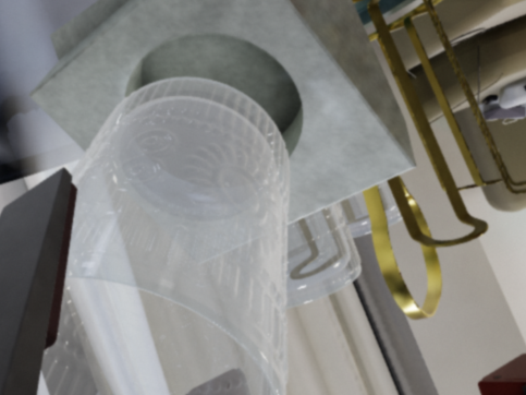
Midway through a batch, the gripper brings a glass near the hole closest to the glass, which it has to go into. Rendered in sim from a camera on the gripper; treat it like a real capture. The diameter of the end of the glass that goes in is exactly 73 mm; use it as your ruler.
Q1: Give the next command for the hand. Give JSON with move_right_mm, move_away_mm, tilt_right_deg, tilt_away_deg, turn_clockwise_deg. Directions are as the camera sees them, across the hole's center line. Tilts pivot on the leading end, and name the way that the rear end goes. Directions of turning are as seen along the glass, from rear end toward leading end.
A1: {"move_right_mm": 1.3, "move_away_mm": -4.6, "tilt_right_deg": 0, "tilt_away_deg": -1, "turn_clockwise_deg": 0}
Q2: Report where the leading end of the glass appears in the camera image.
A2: x=195, y=153
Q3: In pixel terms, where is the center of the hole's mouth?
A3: x=210, y=116
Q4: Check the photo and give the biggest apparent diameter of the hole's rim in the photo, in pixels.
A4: 180 px
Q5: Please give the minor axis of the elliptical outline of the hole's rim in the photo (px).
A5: 152 px
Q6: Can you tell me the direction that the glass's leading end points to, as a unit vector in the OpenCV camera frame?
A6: [0.24, -0.56, 0.79]
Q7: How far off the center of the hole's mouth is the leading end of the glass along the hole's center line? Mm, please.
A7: 21 mm
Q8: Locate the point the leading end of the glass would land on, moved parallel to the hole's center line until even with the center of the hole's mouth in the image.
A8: x=204, y=124
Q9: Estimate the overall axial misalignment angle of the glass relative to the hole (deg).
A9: 1 degree
